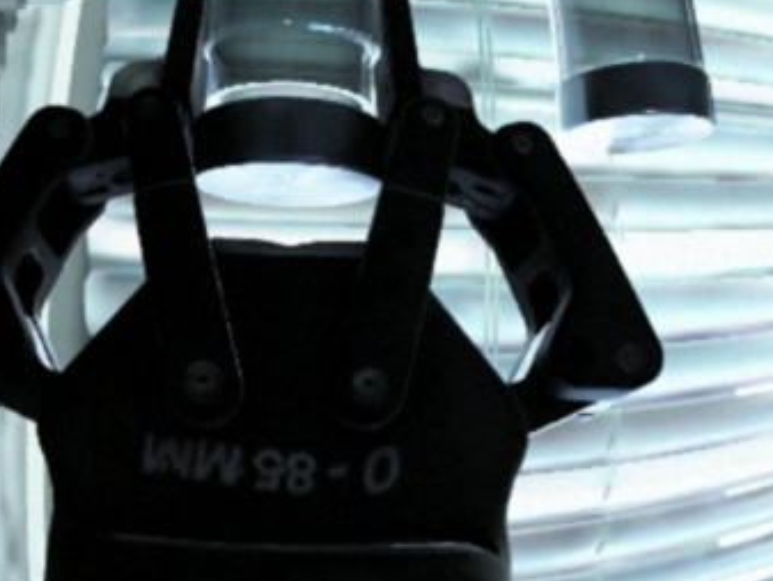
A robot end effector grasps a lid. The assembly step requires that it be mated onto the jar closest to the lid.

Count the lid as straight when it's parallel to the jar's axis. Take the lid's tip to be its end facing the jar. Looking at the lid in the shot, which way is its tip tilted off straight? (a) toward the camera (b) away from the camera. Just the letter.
b
